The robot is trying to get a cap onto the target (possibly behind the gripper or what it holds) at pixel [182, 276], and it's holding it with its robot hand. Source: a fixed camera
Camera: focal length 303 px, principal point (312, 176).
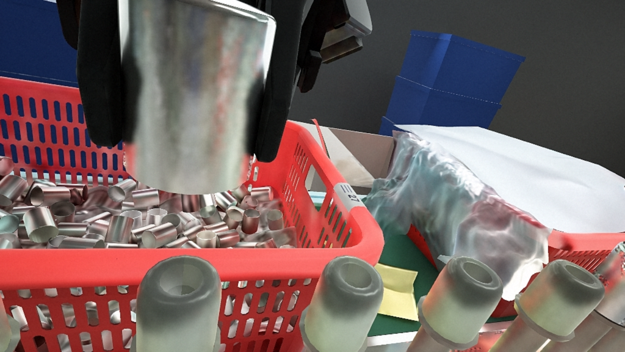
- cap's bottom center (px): (192, 162)
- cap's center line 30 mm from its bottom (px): (203, 10)
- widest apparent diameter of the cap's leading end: 128 px
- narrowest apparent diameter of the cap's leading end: 56 px
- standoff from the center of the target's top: 31.5 mm
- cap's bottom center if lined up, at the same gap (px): (189, 166)
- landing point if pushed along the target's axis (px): (184, 270)
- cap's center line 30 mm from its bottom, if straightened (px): (202, 10)

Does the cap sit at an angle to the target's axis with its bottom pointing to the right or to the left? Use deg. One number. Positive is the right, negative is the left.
0

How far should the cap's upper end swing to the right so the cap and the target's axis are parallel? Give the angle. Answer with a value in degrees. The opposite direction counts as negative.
0

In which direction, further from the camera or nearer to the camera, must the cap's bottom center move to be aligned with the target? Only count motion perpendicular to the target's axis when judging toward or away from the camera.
nearer

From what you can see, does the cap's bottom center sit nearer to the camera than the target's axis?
no

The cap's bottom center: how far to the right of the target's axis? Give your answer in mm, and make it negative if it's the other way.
0.4
